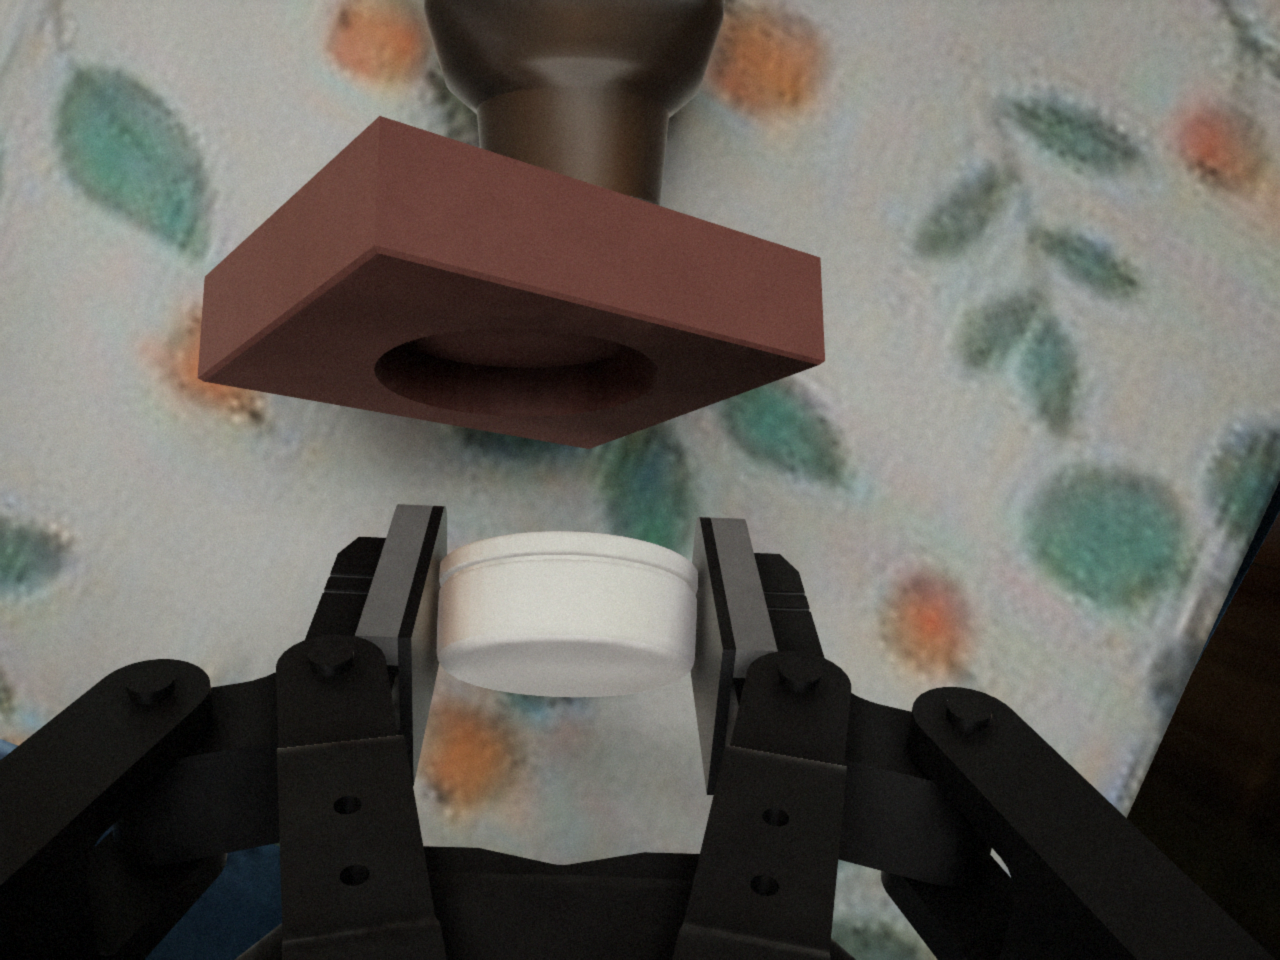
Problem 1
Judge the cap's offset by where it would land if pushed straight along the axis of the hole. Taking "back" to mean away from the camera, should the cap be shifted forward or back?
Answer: back
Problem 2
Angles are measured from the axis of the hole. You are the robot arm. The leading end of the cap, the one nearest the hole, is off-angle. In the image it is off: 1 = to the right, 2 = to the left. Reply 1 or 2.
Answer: 1
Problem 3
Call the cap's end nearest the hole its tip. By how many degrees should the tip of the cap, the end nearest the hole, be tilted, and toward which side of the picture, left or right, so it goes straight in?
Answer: 1.8° to the left
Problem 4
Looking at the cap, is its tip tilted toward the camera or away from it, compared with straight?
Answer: away
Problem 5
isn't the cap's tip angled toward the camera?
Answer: no
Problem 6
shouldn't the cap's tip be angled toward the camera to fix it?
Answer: yes
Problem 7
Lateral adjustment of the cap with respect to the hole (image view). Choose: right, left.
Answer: Left
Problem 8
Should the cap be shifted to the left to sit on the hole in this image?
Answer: Yes
